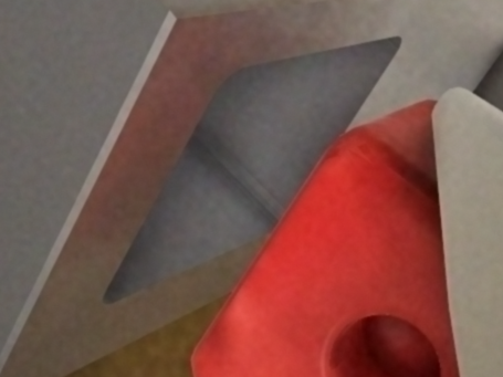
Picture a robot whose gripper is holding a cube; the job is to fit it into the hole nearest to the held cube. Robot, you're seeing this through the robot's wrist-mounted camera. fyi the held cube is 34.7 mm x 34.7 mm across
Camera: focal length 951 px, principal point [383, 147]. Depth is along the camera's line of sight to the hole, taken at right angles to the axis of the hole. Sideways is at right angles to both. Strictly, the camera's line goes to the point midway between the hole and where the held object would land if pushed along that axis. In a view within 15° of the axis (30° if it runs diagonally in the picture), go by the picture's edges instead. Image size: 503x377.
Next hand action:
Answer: Swing the cube's tail end 6° toward the bottom of the picture and 6° toward the viewer, pivoting on its leading end. Roll it 10° anticlockwise, as seen from its tail end. Then slide it straight in.
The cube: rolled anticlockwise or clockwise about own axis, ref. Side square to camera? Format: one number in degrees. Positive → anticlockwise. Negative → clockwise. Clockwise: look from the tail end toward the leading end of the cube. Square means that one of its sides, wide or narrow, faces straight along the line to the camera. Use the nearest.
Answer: +24
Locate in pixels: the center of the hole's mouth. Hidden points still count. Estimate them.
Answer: [260, 164]
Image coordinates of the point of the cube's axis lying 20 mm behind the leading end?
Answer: [450, 329]
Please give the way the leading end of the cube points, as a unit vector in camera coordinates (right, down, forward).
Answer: [-0.78, -0.60, 0.16]
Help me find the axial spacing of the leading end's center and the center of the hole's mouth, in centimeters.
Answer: 0.96 cm
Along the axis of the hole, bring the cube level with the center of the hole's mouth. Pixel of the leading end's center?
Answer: [258, 165]
